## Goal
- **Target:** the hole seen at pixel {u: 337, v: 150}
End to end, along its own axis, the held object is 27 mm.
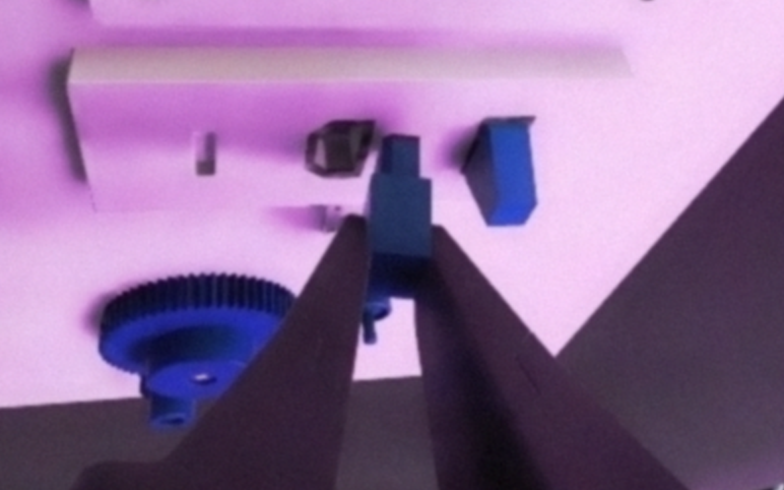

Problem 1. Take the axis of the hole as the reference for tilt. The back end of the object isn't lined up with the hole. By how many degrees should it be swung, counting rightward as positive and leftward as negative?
+10.1°
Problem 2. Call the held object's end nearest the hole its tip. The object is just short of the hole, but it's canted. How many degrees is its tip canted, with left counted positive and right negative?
-10.1°
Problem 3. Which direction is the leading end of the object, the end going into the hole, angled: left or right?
right
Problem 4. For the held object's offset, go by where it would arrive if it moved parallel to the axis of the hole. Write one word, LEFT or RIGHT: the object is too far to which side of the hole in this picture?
RIGHT
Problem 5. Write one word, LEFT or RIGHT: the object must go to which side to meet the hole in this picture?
LEFT
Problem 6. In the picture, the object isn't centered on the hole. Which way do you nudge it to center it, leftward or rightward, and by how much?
Leftward, 12.5 mm
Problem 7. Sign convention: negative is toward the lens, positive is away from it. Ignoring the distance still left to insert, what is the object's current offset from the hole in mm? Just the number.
-4.1
